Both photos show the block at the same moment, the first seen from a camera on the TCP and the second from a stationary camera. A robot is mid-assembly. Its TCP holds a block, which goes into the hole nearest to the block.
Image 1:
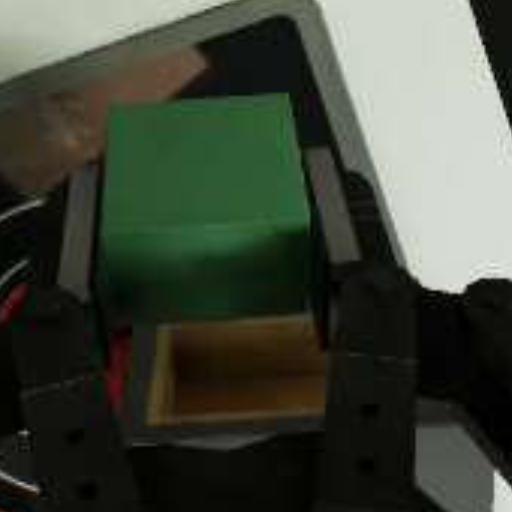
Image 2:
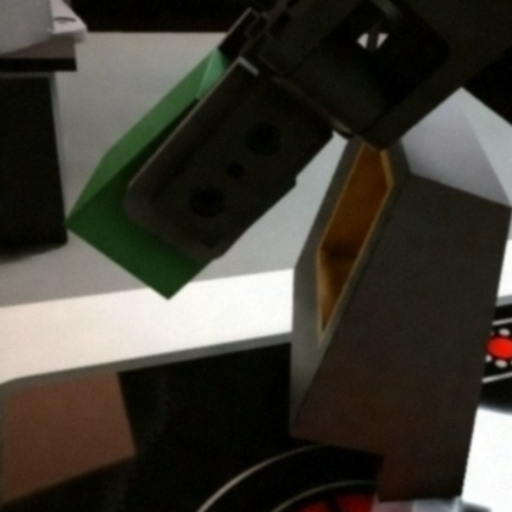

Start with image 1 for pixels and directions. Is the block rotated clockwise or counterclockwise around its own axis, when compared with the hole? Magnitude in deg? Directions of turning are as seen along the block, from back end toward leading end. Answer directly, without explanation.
Counterclockwise, 1.1°

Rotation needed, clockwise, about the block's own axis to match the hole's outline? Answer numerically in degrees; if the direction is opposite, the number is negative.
+1.1

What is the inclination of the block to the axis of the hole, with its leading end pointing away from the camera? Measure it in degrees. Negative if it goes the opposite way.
+25.0

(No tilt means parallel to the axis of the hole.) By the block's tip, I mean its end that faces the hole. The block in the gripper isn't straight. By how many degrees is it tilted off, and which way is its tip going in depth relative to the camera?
25.0°, tip away from the camera

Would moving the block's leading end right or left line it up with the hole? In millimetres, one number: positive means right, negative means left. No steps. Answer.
+8.6

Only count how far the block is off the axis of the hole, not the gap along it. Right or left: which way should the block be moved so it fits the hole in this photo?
right
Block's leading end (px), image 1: x=209, y=250
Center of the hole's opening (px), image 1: x=255, y=363
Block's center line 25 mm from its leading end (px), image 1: x=201, y=161
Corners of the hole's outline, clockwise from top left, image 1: x=169, y=328, x=334, y=319, x=359, y=405, x=160, y=416
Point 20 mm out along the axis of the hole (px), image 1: x=251, y=281
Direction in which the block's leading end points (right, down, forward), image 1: [0.04, 0.70, 0.72]
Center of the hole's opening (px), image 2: x=349, y=222
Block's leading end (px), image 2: x=238, y=205
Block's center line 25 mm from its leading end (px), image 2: x=148, y=132
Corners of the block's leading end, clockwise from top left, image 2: x=190, y=221, x=297, y=123, x=297, y=185, x=168, y=301
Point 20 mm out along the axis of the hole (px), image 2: x=271, y=198
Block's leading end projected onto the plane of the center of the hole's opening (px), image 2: x=351, y=239
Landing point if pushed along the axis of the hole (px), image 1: x=217, y=365
